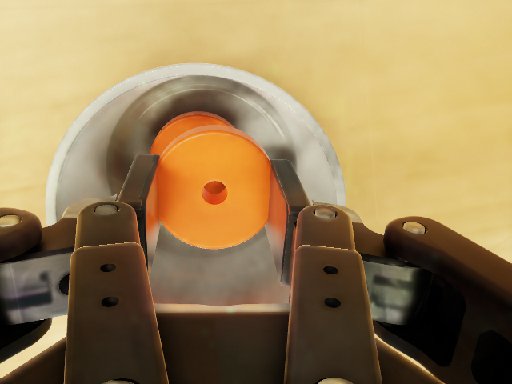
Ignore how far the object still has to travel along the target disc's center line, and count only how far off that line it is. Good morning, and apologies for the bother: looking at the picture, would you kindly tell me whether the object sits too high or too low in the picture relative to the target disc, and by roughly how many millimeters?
Too high, by 2.6 mm
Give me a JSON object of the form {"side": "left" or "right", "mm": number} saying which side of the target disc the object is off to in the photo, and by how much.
{"side": "right", "mm": 6.2}
